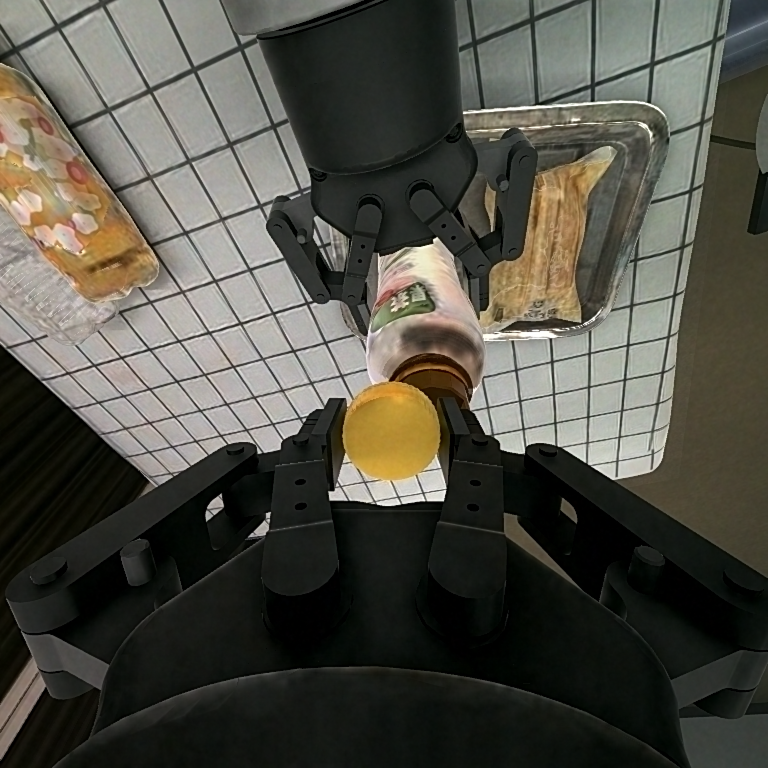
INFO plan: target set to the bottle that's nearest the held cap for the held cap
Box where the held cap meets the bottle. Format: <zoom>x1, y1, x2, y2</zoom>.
<zoom>230, 290, 500, 560</zoom>
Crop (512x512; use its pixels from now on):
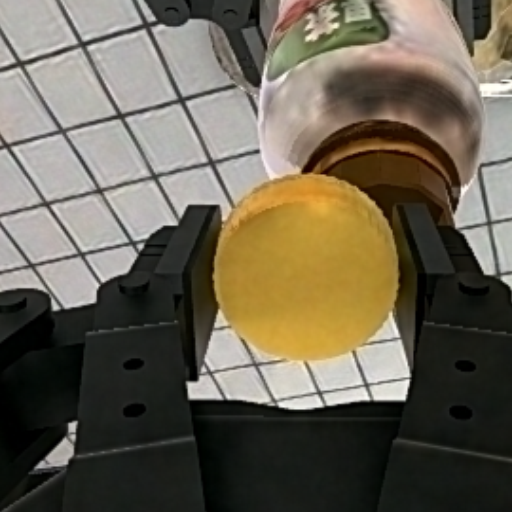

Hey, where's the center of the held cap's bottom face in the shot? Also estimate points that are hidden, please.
(306,256)

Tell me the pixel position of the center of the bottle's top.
(381,237)

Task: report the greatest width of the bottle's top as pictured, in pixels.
149 px

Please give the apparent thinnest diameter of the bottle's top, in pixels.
109 px

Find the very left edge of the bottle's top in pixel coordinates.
(308,240)

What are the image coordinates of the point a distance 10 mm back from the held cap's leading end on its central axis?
(305,277)

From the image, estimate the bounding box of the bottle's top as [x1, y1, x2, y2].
[308, 179, 456, 288]

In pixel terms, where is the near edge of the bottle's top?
(381,178)

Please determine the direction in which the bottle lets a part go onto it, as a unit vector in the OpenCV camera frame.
[0.03, -0.61, 0.80]

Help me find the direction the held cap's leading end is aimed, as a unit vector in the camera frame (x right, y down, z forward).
[0.03, -0.34, 0.94]

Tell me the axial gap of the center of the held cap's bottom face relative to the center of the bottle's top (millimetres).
6.7 mm

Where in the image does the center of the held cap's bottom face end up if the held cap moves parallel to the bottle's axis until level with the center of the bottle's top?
(306,236)

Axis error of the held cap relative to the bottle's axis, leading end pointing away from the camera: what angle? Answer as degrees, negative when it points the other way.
17

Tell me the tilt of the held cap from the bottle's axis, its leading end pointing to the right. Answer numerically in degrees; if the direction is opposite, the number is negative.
-1

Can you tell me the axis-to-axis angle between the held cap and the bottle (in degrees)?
17 degrees
